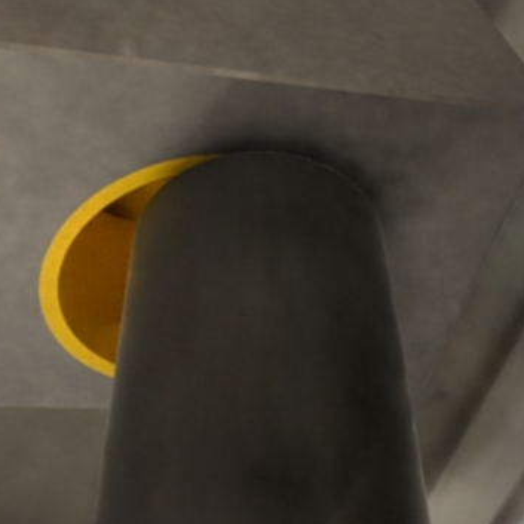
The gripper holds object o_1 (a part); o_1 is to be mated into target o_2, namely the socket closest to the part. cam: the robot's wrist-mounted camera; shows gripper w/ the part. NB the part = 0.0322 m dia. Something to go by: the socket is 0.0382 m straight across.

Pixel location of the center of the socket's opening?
[200, 280]

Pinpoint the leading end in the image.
[258, 244]

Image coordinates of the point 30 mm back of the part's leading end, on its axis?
[260, 449]

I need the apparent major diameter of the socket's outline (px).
283 px

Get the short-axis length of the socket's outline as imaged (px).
200 px

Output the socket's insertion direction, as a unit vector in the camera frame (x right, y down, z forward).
[-0.18, -0.54, 0.82]

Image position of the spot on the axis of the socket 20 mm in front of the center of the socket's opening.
[224, 401]

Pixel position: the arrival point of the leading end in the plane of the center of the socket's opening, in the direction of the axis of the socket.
[253, 228]

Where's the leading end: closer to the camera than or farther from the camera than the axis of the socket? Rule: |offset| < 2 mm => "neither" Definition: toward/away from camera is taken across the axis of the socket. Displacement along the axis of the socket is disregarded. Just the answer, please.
closer

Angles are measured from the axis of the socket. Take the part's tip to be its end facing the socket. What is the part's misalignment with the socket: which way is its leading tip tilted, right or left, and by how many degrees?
Right, 11 degrees

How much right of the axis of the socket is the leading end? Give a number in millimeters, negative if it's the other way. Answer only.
8.5

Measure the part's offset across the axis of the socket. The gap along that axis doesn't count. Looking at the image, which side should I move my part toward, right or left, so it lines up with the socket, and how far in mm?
Left, 8.5 mm
